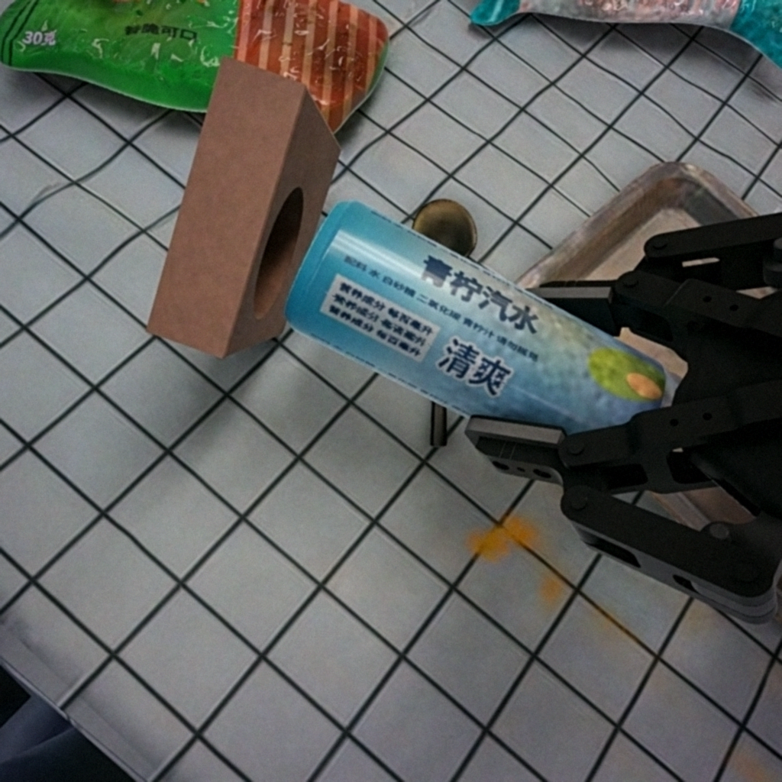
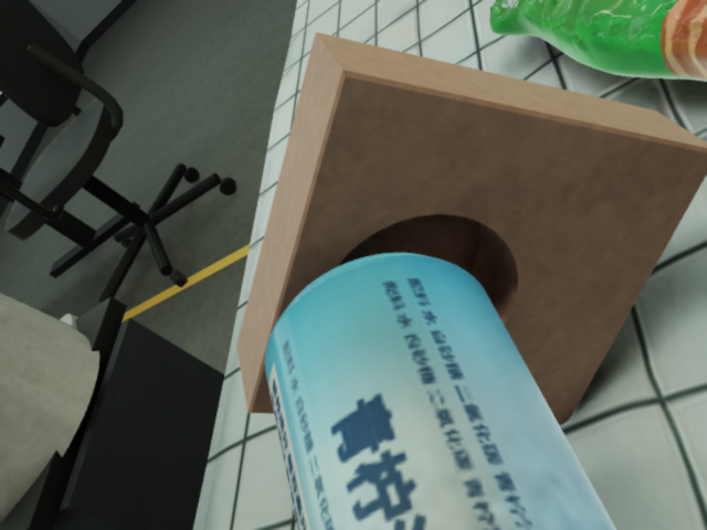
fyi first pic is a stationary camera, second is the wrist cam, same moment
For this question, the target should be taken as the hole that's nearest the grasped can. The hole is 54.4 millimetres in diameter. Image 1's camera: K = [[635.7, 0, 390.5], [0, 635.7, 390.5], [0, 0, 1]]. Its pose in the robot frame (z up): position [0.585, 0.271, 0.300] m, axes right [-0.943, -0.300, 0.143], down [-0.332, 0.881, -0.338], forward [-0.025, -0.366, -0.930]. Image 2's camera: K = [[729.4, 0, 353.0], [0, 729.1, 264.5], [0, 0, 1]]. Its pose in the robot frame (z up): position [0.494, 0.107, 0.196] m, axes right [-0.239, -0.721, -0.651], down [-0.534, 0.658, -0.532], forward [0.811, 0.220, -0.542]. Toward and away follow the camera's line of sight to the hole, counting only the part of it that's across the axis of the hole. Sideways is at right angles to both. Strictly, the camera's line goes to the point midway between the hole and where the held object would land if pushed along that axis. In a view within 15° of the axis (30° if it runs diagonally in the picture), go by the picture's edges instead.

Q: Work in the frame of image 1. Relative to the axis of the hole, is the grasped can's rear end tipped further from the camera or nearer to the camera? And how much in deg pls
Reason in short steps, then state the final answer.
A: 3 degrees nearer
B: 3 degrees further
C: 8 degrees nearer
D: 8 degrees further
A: If it were straight, the grasped can would be seen about 81° from end-on
It's seen about 84° from end-on
Its rear end leans 84 - 81 = 3° further from the camera, so its leading end points nearer to the camera
Final answer: B
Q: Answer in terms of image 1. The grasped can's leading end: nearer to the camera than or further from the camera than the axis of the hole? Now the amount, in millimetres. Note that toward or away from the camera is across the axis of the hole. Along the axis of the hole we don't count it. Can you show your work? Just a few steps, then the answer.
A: Image 1: leading end at (312, 259), hole at (279, 254)
Image 2: leading end at (374, 328), hole at (420, 306)
Let g be the gap along the axis, d the offset away from image 1's camera, and s the offset downward in image 1
s ≈ -2.4 mm
In image 1 it looks 11.8 mm out along the axis: 0.98 g + 0.2 d = 11.8
In image 2 it looks -11.9 mm across the axis (right is positive): 0.73 d - 0.69 s = -11.9
Solving: g = 15.8 mm, d = -18.6 mm
Final answer: Nearer, 18.6 mm
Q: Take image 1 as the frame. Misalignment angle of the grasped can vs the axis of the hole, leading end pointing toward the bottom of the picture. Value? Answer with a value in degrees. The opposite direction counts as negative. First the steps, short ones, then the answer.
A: Leading end at (312, 259)
50 mm back along its center line: (430, 321)
If it were straight, that would be at (438, 304)
The difference has a component of 18.5 px toward the bottom of the picture
At about 2.68 px/mm, that's 18.5 / 2.68 = 6.9 mm
Its rear end leans asin(6.9 / 50) = 8° that way, so its leading end points toward the top of the picture
Final answer: -8
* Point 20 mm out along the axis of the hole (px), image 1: (326, 271)
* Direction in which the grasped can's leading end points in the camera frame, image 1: [-0.89, -0.45, -0.09]
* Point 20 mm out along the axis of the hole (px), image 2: (446, 354)
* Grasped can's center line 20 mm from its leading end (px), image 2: (399, 395)
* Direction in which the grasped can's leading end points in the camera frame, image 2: [-0.24, -0.65, 0.72]
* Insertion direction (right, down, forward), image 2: [-0.24, -0.53, 0.81]
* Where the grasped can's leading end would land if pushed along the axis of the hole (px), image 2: (357, 290)
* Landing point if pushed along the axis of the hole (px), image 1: (271, 244)
